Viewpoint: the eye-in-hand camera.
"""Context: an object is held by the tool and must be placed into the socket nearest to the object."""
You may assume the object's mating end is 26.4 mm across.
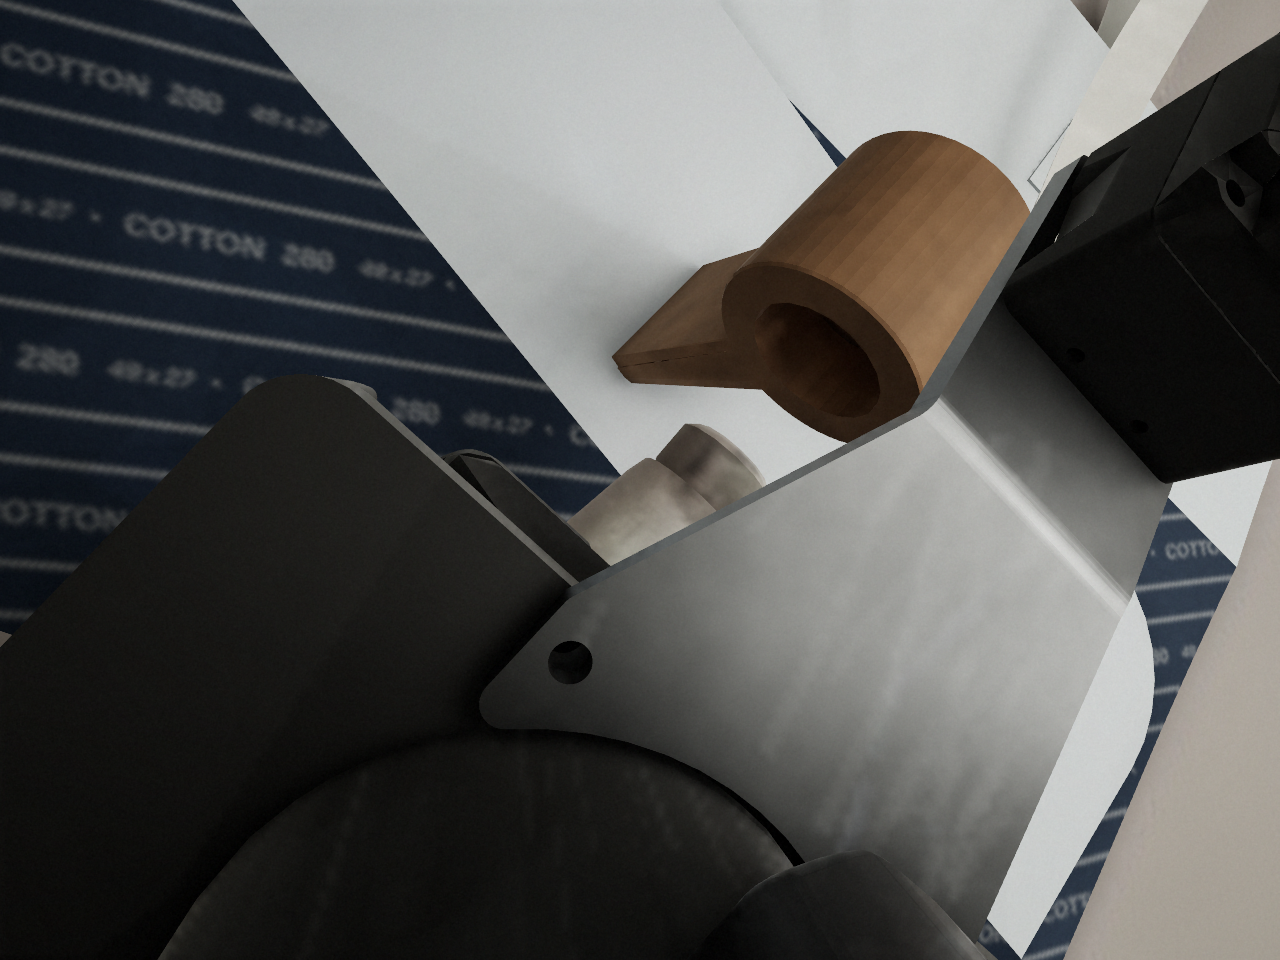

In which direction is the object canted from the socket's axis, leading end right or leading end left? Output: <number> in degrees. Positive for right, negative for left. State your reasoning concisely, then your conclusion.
Leading end at (731, 456)
10 mm back along its center line: (697, 493)
If it were straight, that would be at (699, 492)
The difference has a component of 1.1 px left
At about 5.13 px/mm, that's 1.1 / 5.13 = 0.2 mm
Its rear end leans asin(0.2 / 10) = 1° that way, so its leading end points right
Final answer: +1
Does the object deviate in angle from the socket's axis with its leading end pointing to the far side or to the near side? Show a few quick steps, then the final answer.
Leading end at (731, 456)
10 mm back along its center line: (697, 493)
If it were straight, that would be at (699, 492)
The difference has a component of 2.9 px to the far side
At about 1.72 px/mm, that's 2.9 / 1.72 = 1.7 mm
Its rear end leans asin(1.7 / 10) = 10° that way, so its leading end points to the near side
Final answer: Near side
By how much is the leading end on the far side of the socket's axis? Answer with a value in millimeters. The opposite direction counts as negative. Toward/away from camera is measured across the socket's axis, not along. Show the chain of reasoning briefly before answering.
Leading end at (731, 456), socket at (814, 362)
Gap along the axis ≈ 18.9 mm
Pushed straight in, it lands at (787, 392)
Its miss has a component of 40.1 px to the far side
Scale that way ≈ 2.64 px/mm
Offset = 40.1 / 2.64 = 15.2 mm
Final answer: +15.2
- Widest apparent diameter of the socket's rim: 149 px
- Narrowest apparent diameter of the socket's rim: 81 px
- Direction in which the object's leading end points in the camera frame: [0.68, -0.72, 0.14]
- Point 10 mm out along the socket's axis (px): (782, 398)
